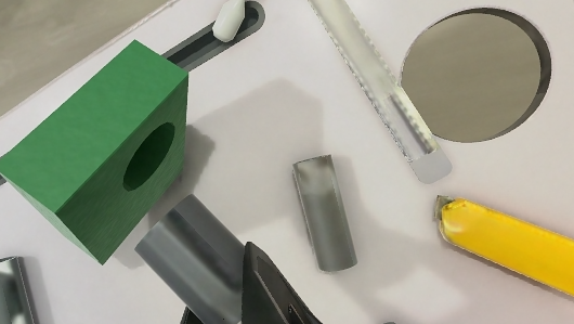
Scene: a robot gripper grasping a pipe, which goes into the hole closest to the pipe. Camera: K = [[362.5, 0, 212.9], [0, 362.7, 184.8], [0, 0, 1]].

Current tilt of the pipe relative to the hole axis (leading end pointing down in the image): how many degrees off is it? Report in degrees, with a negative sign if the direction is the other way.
-10
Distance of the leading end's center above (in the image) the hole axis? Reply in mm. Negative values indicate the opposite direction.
-23.9
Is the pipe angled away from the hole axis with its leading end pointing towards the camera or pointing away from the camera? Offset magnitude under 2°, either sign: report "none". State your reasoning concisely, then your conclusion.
If it were straight, the pipe would be seen about 78° from end-on
It's seen about 84° from end-on
Its back end leans 84 - 78 = 6° away from the camera, so its leading end points towards the camera
Answer: towards
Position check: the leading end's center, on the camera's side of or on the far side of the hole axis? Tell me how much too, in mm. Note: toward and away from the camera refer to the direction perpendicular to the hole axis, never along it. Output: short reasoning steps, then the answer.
Leading end at (164, 222), hole at (150, 157)
Gap along the axis ≈ 32.0 mm
Pushed straight in, it lands at (115, 186)
Its miss has a component of 10.9 px towards the camera
Scale that way ≈ 0.64 px/mm
Offset = 10.9 / 0.64 = 17.0 mm
Answer: camera's side, 17.0 mm
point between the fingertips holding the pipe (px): (239, 281)
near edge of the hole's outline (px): (139, 146)
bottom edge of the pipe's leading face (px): (135, 251)
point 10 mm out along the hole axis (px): (164, 167)
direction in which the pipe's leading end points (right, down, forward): [-0.71, -0.70, 0.08]
